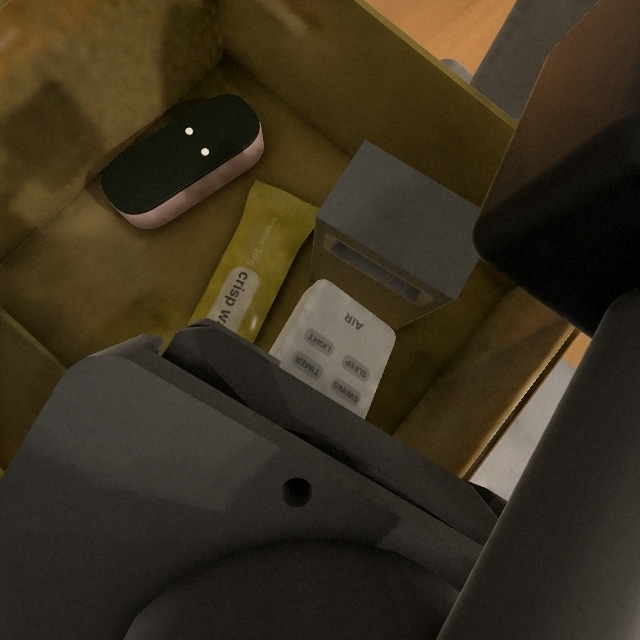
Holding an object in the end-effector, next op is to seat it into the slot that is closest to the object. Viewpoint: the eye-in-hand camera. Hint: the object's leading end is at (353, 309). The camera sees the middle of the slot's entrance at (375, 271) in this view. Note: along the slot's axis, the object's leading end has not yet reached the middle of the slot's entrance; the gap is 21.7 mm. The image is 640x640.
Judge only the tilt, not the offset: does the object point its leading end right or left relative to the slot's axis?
Left
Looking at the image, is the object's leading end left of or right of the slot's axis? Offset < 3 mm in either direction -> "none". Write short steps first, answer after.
Leading end at (353, 309), slot at (375, 271)
Gap along the axis ≈ 21.7 mm
Pushed straight in, it lands at (376, 271)
Its miss has a component of 0.4 px right
Scale that way ≈ 2.07 px/mm
Offset = 0.4 / 2.07 = 0.2 mm
So: none
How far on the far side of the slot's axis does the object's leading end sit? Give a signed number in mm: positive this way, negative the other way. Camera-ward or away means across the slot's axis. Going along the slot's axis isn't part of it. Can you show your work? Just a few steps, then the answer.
Leading end at (353, 309), slot at (375, 271)
Gap along the axis ≈ 21.7 mm
Pushed straight in, it lands at (376, 271)
Its miss has a component of 0.2 px towards the camera
Scale that way ≈ 0.68 px/mm
Offset = 0.2 / 0.68 = 0.3 mm
So: -0.3
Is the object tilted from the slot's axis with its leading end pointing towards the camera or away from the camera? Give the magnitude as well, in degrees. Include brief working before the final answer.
If it were straight, the object would be seen about 77° from end-on
It's seen about 56° from end-on
Its tail end leans 77 - 56 = 21° towards the camera, so its leading end points away from the camera
So: Away, 21 degrees
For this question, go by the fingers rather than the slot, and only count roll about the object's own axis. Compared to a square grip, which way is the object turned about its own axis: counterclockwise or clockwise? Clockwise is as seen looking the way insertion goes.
Clockwise
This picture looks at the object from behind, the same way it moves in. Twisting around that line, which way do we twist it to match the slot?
Counterclockwise.
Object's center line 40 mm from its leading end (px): (318, 379)
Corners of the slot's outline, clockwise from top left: (333, 238), (426, 294), (413, 302), (330, 251)
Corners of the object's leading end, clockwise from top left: (309, 288), (325, 275), (397, 330), (377, 339)
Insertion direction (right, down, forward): [0.52, -0.84, 0.15]
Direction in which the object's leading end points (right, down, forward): [0.41, -0.76, 0.51]
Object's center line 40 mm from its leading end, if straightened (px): (309, 382)
